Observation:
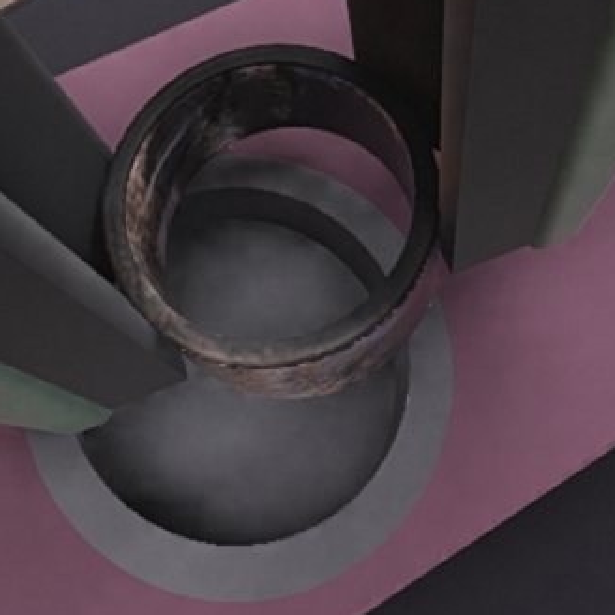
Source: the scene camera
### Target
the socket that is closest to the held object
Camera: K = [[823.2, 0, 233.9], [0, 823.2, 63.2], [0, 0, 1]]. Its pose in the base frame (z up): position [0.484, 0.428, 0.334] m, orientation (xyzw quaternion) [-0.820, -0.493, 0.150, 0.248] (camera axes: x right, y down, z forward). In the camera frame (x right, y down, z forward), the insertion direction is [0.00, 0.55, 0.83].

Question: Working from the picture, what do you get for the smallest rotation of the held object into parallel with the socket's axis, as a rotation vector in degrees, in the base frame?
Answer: [-11, 2, 0]

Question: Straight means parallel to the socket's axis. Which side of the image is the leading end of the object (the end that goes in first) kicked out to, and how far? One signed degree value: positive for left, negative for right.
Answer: -11°

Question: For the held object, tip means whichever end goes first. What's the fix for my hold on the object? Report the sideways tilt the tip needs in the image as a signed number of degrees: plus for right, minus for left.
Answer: -11°

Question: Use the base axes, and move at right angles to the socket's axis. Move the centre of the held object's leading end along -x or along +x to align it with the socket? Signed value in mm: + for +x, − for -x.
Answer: 5.7

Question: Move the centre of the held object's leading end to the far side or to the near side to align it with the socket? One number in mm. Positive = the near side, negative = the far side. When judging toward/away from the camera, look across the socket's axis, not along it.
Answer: 9.7

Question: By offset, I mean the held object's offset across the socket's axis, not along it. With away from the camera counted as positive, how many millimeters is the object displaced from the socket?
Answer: 9.7 mm

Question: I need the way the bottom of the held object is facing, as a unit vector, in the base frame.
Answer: [0.04, 0.20, -0.98]

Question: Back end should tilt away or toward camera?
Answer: away

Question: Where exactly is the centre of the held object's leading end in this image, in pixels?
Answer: [288, 241]

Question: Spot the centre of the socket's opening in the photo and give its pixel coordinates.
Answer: [235, 345]

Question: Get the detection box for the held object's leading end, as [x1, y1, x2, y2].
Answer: [145, 110, 439, 398]

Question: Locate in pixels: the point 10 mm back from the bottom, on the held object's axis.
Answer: [272, 206]

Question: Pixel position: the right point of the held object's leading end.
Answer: [440, 246]

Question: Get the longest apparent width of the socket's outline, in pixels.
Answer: 358 px

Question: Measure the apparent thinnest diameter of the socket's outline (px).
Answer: 346 px

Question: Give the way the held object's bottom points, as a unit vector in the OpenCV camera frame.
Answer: [0.20, 0.50, 0.85]

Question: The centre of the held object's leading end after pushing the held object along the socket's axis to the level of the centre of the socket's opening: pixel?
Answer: [286, 254]

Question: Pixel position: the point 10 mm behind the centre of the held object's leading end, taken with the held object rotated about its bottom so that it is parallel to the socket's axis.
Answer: [293, 199]
